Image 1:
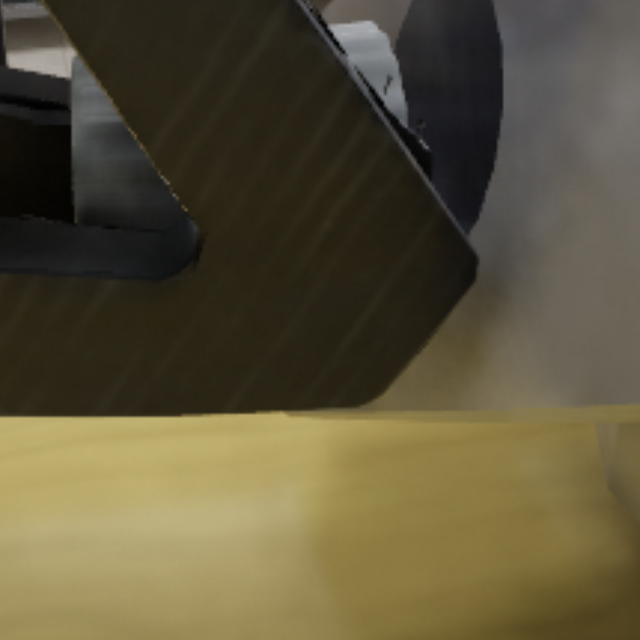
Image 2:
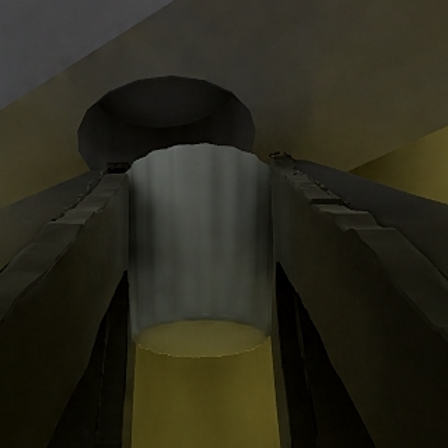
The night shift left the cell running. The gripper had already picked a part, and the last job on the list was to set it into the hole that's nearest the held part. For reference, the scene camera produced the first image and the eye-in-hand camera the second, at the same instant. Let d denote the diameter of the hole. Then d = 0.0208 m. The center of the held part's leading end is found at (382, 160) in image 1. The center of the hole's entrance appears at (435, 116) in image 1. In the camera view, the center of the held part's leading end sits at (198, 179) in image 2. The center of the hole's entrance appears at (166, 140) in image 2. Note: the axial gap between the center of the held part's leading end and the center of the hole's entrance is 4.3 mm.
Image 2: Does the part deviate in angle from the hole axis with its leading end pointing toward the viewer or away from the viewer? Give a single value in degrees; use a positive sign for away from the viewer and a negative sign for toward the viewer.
-10
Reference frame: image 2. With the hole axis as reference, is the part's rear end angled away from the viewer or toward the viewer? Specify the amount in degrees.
10° away
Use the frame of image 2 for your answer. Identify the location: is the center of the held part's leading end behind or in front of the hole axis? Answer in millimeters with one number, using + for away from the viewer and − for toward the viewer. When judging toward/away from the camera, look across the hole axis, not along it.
2
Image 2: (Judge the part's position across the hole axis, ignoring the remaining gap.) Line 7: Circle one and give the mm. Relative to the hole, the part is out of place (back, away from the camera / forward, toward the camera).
Back, away from the camera, 2 mm
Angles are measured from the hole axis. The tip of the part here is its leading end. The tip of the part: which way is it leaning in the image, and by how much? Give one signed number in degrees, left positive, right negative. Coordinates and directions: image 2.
-4°
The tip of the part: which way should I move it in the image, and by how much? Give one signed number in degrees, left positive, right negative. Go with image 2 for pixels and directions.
4°
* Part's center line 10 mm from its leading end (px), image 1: (224, 167)
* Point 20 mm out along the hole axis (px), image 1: (136, 84)
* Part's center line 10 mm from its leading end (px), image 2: (199, 259)
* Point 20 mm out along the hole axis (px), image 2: (176, 289)
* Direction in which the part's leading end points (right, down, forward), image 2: [-0.01, -0.91, 0.42]
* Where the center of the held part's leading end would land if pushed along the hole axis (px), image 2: (195, 151)
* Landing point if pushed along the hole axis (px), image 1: (444, 166)
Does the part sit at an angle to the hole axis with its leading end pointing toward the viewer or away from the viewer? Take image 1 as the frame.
Toward
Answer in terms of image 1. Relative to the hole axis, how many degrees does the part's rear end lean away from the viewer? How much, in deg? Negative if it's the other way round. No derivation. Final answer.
7
